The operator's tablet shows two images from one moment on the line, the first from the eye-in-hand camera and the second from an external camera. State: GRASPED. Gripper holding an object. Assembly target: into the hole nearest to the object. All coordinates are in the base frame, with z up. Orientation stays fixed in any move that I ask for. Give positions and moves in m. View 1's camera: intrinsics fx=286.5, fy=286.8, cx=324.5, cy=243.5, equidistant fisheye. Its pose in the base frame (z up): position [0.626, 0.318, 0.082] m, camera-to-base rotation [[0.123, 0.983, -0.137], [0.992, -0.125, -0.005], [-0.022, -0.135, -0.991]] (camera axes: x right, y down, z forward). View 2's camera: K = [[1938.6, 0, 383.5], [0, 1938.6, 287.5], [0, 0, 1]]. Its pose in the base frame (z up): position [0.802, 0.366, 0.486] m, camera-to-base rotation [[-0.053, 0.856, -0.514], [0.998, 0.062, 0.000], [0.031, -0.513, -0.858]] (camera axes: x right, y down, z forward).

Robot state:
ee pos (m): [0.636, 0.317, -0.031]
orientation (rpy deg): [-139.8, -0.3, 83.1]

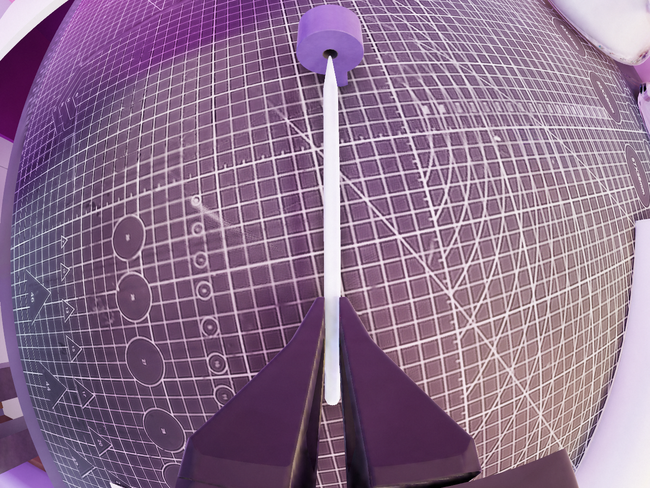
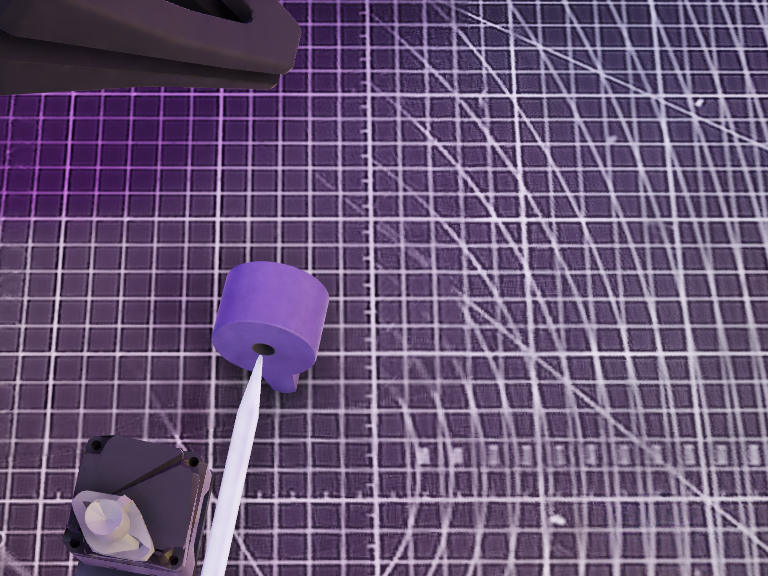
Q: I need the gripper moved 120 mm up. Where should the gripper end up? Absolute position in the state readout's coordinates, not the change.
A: [0.636, 0.317, 0.089]
